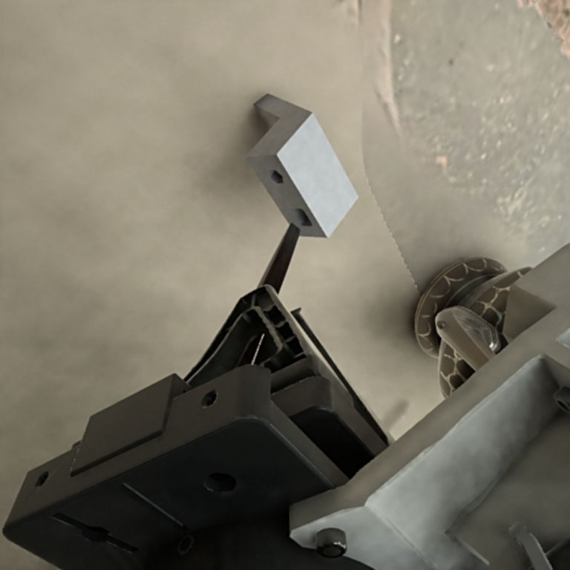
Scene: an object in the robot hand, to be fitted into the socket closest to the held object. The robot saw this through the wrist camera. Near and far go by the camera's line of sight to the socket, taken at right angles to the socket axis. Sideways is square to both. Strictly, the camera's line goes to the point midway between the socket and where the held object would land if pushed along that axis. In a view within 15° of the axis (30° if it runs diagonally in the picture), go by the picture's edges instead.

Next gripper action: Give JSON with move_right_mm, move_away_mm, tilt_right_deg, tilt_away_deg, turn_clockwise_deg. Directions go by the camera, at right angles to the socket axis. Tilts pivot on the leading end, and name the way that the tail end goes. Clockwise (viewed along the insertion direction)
{"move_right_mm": -0.4, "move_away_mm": -2.8, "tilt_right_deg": -11, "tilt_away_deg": 13, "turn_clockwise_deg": 21}

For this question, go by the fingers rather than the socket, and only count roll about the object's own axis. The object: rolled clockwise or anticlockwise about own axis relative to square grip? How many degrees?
Unclear from this view: somewhere between 6.0 degrees anticlockwise and 35.0 degrees anticlockwise. I'd look again from closer, or from another side.

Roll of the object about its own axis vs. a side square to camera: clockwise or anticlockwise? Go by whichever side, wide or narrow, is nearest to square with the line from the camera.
clockwise
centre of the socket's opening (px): (301,217)
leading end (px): (295,226)
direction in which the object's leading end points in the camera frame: [0.31, -0.75, 0.59]
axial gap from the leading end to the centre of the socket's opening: 4 mm
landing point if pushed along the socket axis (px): (300,220)
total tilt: 16.9 degrees
